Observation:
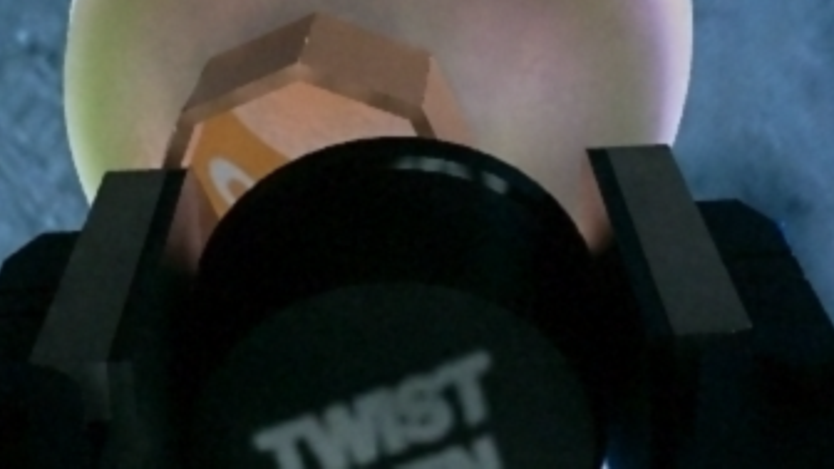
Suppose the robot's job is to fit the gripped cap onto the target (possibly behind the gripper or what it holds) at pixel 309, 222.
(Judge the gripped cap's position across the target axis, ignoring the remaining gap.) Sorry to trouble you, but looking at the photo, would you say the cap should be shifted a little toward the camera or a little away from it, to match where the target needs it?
toward
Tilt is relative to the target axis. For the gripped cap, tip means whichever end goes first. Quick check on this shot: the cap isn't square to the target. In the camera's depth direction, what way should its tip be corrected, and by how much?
Away from the camera, 8°
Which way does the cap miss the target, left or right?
right
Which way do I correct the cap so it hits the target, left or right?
left
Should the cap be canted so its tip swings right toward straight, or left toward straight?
Right
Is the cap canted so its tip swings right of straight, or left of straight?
Left
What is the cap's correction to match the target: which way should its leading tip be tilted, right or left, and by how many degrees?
Right, 7 degrees
